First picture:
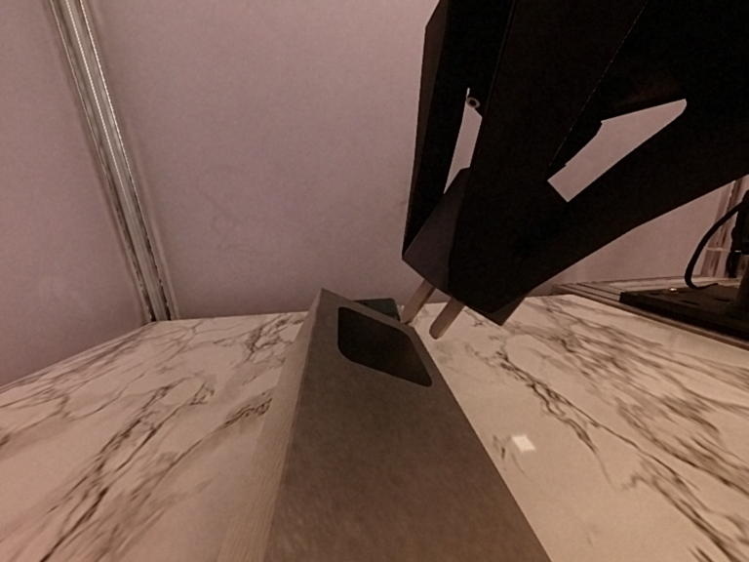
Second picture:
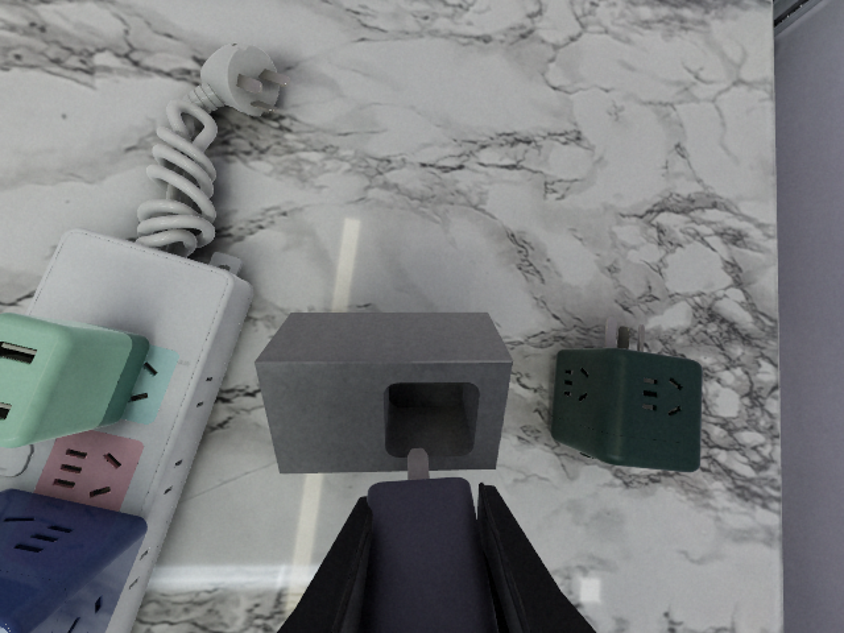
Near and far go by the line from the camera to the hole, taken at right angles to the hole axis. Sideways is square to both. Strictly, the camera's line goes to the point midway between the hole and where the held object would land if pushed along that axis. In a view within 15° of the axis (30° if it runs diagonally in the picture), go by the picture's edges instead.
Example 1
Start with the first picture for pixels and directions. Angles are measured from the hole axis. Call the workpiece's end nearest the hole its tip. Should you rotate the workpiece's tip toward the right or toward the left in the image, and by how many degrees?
Toward the right, 2.8°
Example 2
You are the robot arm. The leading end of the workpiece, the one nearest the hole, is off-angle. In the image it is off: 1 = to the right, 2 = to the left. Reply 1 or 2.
2
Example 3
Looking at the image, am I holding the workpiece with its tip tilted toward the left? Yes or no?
Yes
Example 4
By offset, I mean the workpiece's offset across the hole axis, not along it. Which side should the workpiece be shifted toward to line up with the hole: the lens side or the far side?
the far side
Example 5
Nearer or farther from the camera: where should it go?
farther
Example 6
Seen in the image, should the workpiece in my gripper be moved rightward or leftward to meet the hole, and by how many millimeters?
Leftward, 8 mm
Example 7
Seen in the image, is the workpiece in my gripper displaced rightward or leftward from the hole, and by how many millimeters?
Rightward, 8 mm
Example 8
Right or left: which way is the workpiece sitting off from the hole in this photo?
right
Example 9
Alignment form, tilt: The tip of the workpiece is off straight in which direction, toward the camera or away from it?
The tip is off straight by 2.4° toward the camera.
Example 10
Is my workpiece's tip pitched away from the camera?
No.
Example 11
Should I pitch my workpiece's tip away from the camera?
Yes.
